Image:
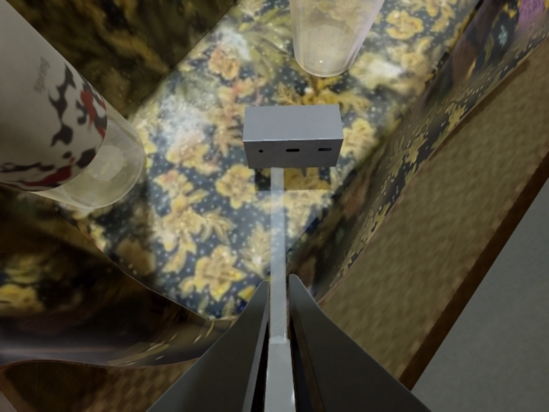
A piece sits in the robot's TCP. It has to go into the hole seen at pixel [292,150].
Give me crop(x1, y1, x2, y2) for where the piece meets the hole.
crop(220, 120, 320, 220)
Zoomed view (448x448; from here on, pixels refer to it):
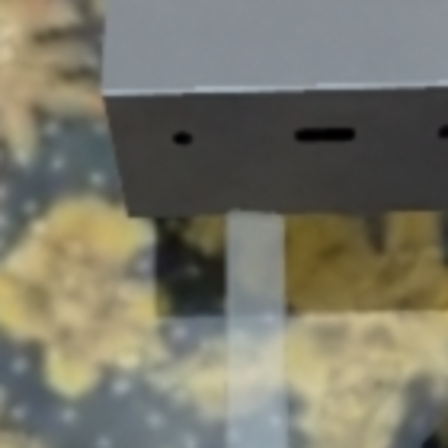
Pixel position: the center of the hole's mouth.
(325, 135)
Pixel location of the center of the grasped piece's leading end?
(255, 214)
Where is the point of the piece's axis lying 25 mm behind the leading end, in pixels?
(257, 398)
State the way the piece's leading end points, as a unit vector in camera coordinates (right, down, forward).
[-0.01, -0.89, 0.45]
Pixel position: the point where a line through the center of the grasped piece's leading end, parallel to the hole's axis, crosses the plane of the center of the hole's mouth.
(254, 136)
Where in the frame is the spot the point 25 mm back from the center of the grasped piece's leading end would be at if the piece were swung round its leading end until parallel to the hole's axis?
(256, 398)
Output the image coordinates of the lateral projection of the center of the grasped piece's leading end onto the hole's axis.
(328, 213)
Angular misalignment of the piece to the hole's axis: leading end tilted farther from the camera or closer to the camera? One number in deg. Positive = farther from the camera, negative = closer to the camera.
-0.1
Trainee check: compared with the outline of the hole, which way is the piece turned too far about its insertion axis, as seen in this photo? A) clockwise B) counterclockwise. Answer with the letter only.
A
